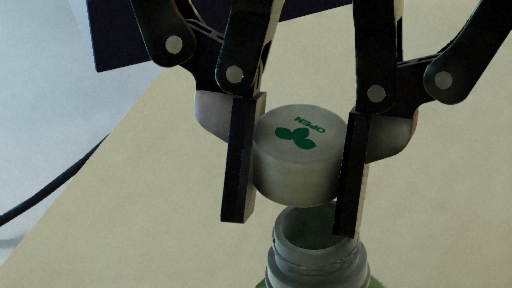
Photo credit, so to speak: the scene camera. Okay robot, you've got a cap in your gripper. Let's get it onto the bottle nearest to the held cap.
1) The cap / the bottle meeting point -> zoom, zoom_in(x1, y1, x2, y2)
zoom_in(200, 60, 410, 270)
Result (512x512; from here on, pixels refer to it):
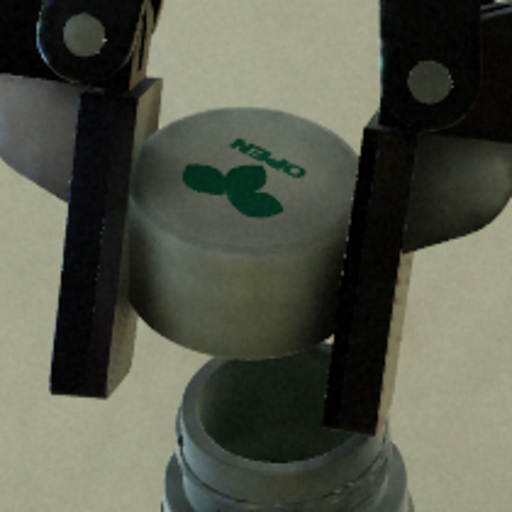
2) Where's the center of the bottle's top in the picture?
x=281, y=403
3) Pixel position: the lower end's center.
x=243, y=285
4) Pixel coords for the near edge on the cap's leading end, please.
x=247, y=365
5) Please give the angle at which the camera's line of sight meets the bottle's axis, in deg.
47°
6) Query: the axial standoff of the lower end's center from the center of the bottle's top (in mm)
15.9 mm
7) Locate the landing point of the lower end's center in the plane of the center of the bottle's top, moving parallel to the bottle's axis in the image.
x=248, y=379
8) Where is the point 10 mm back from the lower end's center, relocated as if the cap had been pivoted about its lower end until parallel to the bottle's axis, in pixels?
x=240, y=224
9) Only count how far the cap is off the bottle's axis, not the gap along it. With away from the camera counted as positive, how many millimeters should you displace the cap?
-4.7 mm
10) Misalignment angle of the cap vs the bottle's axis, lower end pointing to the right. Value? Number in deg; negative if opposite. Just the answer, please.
-4
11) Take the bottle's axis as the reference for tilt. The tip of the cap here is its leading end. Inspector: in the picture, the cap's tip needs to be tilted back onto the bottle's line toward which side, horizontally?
Right
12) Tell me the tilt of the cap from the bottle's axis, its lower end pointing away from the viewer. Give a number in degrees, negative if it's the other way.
-2
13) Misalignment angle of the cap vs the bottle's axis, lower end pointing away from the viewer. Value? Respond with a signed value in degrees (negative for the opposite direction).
-2
